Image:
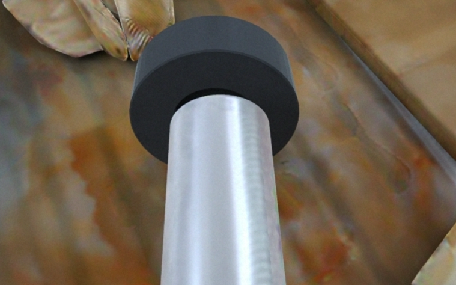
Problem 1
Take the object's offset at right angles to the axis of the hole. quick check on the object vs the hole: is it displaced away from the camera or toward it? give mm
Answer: toward the camera, 27.8 mm
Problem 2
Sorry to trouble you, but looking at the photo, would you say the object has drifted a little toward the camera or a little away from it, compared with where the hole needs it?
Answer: toward
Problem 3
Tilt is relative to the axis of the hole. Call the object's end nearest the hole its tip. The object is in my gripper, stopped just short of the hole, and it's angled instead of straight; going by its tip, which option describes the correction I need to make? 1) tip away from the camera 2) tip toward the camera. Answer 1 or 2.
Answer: 1
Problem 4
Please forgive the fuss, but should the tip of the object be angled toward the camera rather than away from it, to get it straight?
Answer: No
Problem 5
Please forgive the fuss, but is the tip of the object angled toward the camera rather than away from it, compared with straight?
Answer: Yes
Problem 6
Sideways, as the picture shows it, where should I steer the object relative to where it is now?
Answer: Further left
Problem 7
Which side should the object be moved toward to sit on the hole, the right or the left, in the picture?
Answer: left
